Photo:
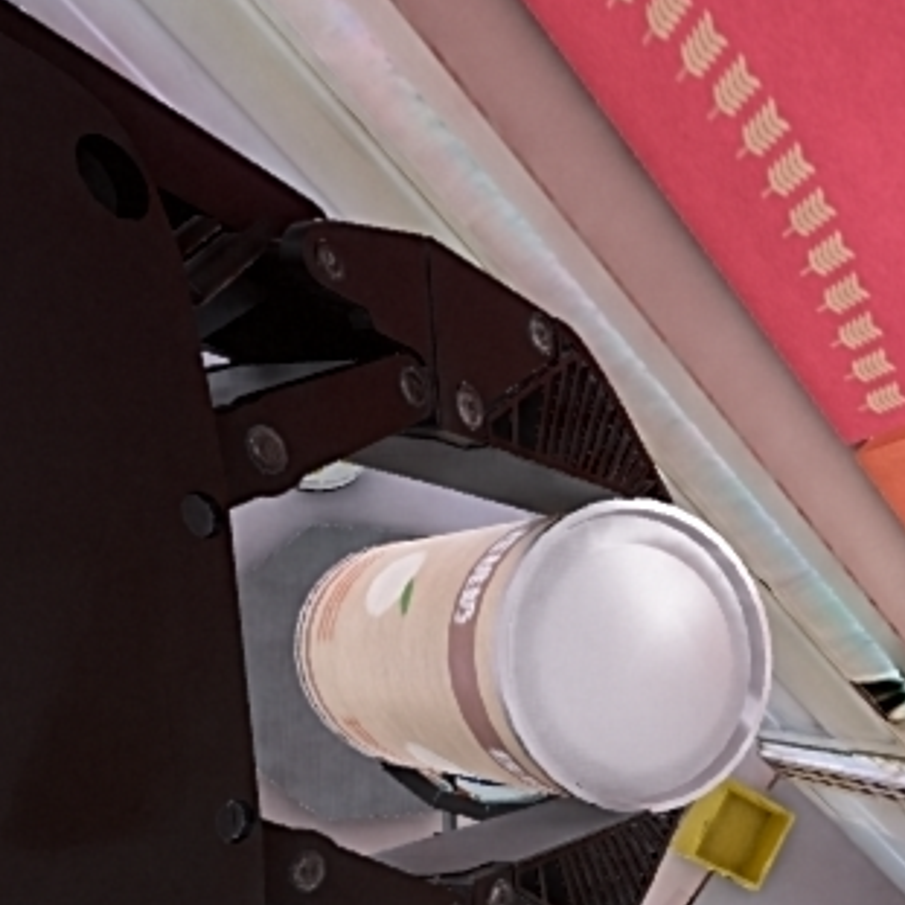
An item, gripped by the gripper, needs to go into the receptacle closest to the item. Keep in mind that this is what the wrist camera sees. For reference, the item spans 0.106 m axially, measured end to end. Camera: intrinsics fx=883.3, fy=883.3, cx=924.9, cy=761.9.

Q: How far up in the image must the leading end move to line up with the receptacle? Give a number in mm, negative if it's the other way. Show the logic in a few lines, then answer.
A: Leading end at [427, 656], receptacle at [510, 692]
Gap along the axis ≈ 8.7 mm
Pushed straight in, it lands at [422, 656]
Its miss has a component of 37.6 px up in the image
Scale that way ≈ 3.48 px/mm
Offset = 37.6 / 3.48 = 10.8 mm
Final answer: -10.8

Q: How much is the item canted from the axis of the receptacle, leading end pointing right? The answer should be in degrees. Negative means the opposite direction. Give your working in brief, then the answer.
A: Leading end at [427, 656]
50 mm back along its center line: [516, 657]
If it were straight, that would be at [462, 656]
The difference has a component of 55.2 px right
At about 4.68 px/mm, that's 55.2 / 4.68 = 11.8 mm
Its rear end leans asin(11.8 / 50) = 14° that way, so its leading end points left
Final answer: -14
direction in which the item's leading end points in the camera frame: [-0.78, -0.08, 0.62]
